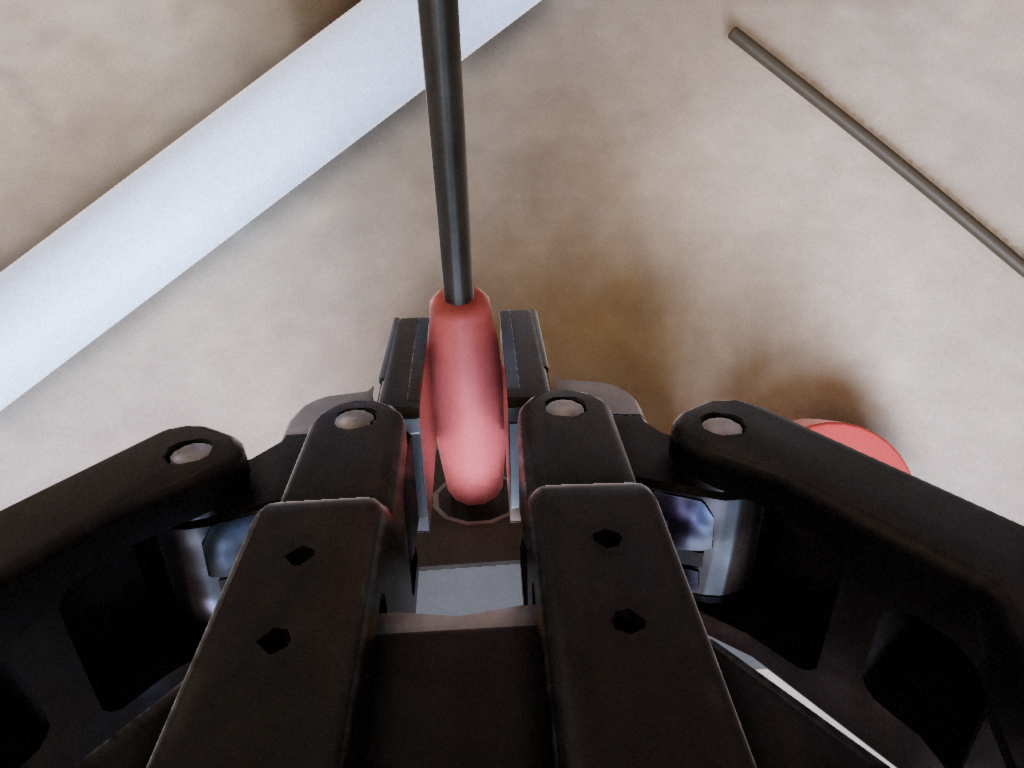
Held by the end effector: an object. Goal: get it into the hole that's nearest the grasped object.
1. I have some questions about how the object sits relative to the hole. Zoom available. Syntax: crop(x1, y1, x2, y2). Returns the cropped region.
crop(260, 190, 620, 550)
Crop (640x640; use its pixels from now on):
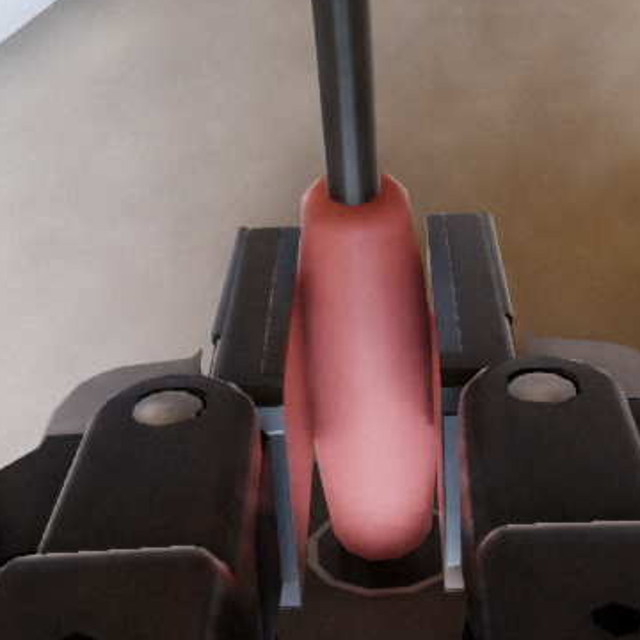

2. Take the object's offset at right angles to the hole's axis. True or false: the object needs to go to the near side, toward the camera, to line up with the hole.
False

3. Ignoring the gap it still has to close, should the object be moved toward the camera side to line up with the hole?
No

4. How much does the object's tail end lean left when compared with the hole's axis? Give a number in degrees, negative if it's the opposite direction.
+1

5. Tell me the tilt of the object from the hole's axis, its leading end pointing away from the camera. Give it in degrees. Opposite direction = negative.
+20

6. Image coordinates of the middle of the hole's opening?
(387, 545)

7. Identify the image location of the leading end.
(383, 529)

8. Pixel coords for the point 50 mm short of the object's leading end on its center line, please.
(357, 196)

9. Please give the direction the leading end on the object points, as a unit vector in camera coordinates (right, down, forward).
[0.01, 0.72, 0.70]

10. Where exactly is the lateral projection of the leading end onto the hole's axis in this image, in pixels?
(386, 526)

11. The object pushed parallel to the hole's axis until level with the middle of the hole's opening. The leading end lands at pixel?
(384, 548)
